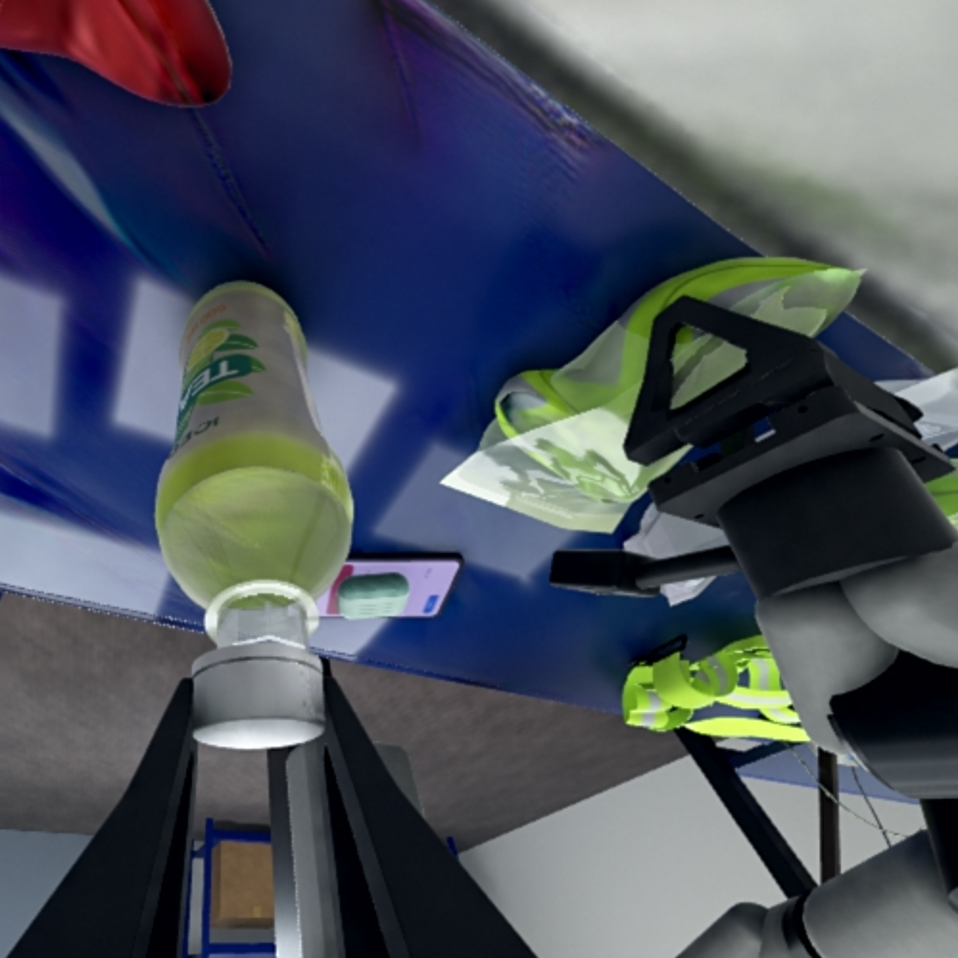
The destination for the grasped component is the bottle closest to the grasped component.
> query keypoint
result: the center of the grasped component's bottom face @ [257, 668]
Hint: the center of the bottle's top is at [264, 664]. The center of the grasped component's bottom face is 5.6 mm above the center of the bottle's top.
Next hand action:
Swing the grasped component's back end 14 degrees to the near side, pivoting on its leading end. Shift the grasped component 1.9 mm right and 6.9 mm to the far side. Then slide it straight on.
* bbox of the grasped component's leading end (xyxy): [192, 642, 320, 688]
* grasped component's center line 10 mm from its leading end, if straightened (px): [258, 705]
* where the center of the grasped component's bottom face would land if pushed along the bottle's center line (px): [256, 649]
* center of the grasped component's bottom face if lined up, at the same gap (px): [265, 683]
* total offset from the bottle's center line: 7.2 mm
